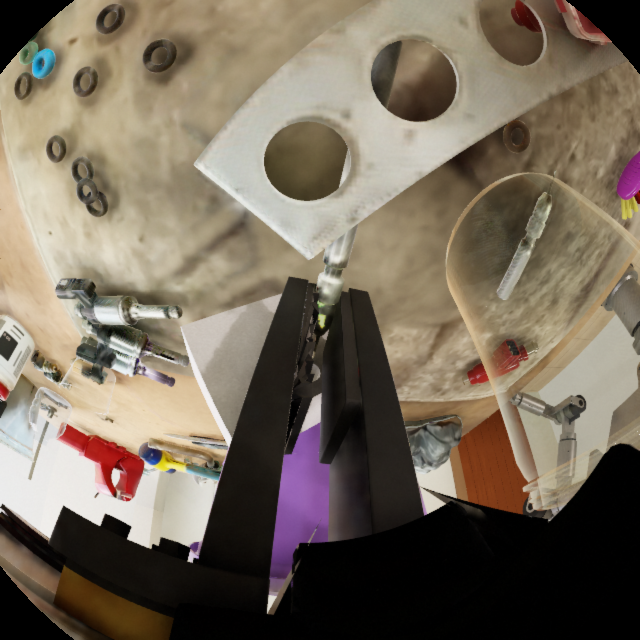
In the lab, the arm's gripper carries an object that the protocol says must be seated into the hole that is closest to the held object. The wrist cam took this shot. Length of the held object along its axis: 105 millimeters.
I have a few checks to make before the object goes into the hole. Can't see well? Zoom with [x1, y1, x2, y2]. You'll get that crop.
[250, 280, 380, 410]
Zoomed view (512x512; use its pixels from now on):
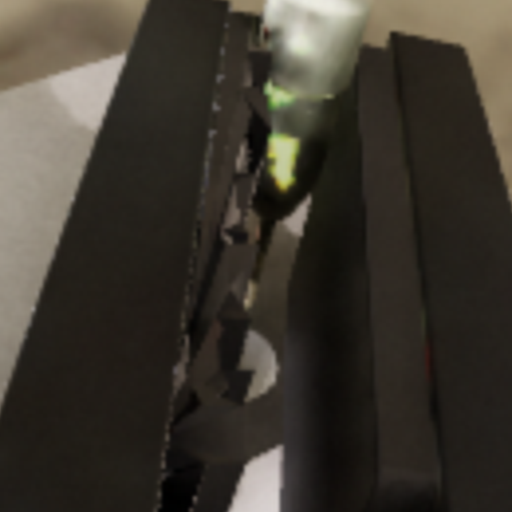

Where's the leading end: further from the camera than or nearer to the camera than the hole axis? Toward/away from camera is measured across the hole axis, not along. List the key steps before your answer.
Leading end at (246, 309), hole at (233, 362)
Gap along the axis ≈ 2.2 mm
Pushed straight in, it lands at (242, 322)
Its miss has a component of 40.3 px further from the camera
Scale that way ≈ 8.77 px/mm
Offset = 40.3 / 8.77 = 4.6 mm
=> further

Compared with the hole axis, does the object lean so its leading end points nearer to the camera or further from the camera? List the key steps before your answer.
If it were straight, the object would be seen about 37° from end-on
It's seen about 49° from end-on
Its back end leans 49 - 37 = 12° further from the camera, so its leading end points nearer to the camera
=> nearer
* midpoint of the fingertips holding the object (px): (276, 163)
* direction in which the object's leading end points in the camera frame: [-0.19, 0.82, 0.54]
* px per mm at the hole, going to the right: 10.9
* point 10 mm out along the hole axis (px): (252, 298)
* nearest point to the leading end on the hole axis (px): (237, 348)
